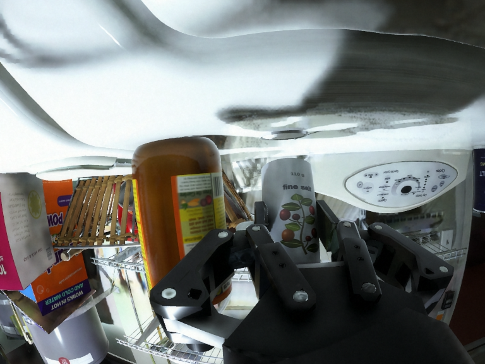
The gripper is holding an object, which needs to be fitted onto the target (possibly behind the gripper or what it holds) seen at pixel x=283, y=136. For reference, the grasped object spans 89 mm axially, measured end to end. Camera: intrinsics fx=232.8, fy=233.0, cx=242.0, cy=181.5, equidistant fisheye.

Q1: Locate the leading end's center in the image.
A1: [286, 170]
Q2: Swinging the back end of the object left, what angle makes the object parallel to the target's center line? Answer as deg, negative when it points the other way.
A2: 1
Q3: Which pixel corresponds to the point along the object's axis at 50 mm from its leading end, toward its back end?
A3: [290, 232]
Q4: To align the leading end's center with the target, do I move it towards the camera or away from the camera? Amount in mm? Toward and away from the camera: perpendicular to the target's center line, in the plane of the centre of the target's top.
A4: Unclear from this view: probably between 19.0 mm towards and 5.0 mm away. A closer look or another angle would help.
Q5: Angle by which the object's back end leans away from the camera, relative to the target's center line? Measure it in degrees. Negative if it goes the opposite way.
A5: -26
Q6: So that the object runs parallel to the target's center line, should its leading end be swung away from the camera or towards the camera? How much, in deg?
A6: towards, 26 degrees
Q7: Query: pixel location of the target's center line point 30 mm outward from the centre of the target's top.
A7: [286, 173]
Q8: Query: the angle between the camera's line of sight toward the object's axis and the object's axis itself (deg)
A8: 64 degrees
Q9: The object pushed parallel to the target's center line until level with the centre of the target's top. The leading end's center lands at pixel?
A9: [284, 136]
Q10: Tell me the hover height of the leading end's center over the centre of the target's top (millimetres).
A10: 27.1 mm
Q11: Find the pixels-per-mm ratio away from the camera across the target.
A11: 0.2
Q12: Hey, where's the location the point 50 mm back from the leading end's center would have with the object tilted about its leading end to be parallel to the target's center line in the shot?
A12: [289, 231]
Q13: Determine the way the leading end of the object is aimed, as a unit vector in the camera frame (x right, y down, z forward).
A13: [0.00, -0.92, 0.40]
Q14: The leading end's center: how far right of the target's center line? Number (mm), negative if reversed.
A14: 0.4
